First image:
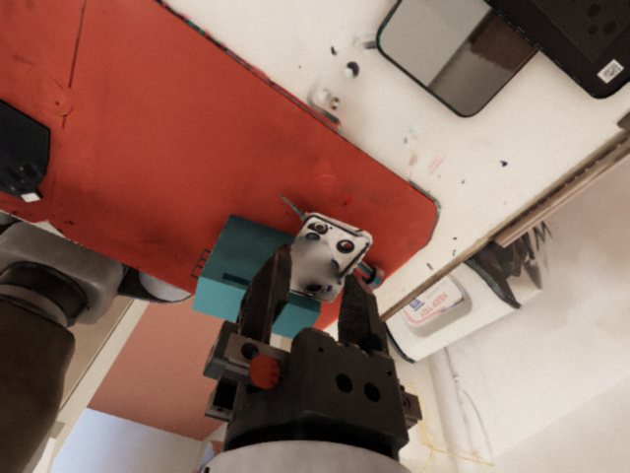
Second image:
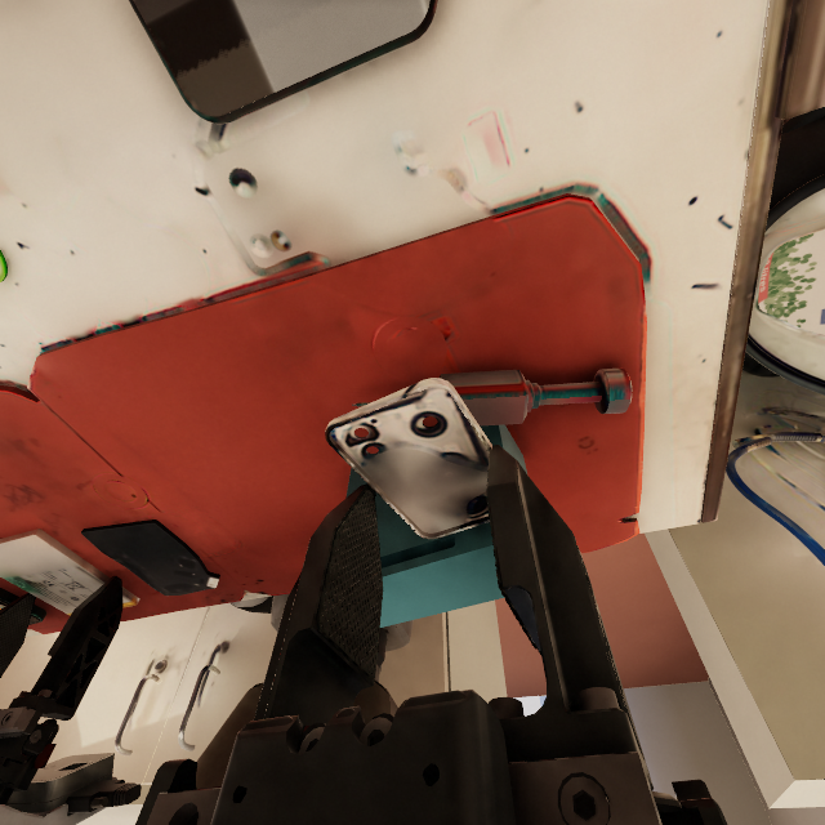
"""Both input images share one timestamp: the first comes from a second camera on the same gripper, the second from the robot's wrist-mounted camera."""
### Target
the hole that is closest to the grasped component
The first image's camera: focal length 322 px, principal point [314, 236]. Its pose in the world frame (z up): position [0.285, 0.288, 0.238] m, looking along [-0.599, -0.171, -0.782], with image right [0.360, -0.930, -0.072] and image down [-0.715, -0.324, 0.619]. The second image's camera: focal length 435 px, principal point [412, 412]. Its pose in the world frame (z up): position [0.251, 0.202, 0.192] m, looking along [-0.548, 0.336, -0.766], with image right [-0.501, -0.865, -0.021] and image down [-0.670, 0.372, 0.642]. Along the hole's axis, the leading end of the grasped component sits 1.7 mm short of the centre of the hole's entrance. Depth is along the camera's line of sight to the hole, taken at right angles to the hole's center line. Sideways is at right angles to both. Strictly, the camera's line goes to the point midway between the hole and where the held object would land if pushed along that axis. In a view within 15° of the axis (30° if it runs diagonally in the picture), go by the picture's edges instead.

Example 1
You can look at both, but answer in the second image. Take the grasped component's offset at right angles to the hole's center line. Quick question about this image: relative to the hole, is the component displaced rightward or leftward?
It's displaced rightward.
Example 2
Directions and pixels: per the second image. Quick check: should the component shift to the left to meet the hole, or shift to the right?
It should shift to the left.
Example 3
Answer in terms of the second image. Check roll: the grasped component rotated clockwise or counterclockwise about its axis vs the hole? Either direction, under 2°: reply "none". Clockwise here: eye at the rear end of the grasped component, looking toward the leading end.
none
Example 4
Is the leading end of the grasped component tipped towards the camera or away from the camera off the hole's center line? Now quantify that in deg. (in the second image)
Away, 2°
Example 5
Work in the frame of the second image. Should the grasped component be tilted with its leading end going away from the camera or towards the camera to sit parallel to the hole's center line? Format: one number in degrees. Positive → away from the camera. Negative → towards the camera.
-2
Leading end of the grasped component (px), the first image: [302, 294]
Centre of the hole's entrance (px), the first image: [255, 285]
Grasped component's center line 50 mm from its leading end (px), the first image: [333, 240]
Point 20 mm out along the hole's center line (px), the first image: [264, 264]
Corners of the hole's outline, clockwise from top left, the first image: [223, 272], [288, 292], [287, 298], [221, 278]
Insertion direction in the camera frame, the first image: [-0.36, 0.72, 0.60]
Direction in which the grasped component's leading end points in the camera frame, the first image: [-0.37, 0.70, 0.62]
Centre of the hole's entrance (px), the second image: [403, 555]
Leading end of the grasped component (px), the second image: [476, 523]
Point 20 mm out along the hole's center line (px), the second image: [373, 527]
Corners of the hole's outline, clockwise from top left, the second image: [357, 564], [454, 534], [455, 546], [355, 576]
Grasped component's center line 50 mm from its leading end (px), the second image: [402, 432]
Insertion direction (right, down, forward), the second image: [0.50, 0.67, 0.55]
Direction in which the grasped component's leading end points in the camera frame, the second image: [0.49, 0.66, 0.57]
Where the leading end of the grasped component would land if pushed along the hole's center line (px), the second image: [478, 525]
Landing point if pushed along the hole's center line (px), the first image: [301, 296]
